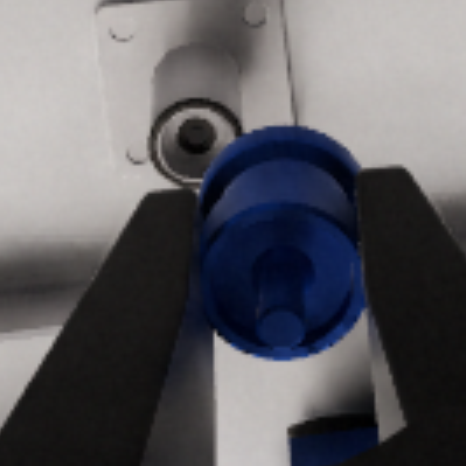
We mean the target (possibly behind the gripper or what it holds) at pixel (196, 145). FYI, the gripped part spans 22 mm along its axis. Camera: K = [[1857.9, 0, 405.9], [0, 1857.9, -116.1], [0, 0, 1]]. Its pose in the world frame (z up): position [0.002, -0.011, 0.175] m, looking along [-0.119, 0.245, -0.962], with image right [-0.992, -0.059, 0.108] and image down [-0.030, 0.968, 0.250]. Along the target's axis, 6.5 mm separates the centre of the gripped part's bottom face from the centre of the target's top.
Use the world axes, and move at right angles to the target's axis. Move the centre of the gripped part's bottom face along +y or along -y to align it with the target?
-y
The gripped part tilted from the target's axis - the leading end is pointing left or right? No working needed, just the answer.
right
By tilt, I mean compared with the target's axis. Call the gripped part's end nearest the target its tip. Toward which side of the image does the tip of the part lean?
Right
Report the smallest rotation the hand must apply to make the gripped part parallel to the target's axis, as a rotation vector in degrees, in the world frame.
[0, -3, 0]
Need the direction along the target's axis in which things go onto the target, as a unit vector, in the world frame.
[0.00, 0.00, -1.00]
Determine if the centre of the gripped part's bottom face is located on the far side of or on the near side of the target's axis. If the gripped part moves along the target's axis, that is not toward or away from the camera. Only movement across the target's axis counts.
far side
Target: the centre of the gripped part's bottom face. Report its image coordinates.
[284, 203]
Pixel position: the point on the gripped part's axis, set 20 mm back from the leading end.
[281, 316]
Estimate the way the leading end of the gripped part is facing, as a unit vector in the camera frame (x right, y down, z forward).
[-0.05, -0.25, 0.97]
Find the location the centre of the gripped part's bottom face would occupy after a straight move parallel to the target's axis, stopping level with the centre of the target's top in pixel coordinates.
[281, 172]
